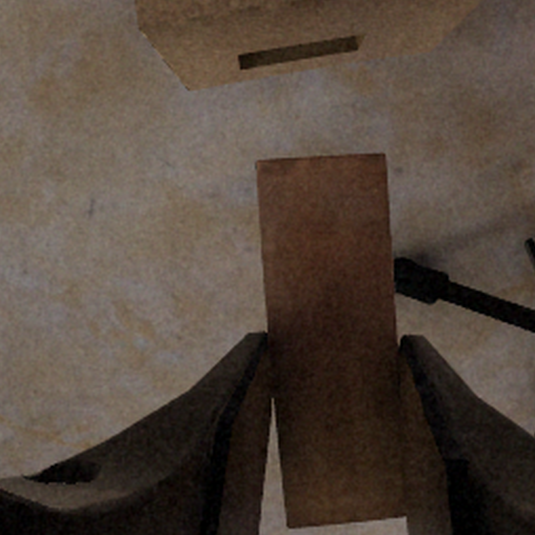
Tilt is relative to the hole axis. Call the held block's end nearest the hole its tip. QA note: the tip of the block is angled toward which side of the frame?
Right
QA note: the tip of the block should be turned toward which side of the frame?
Left
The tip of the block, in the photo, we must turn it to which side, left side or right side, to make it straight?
left
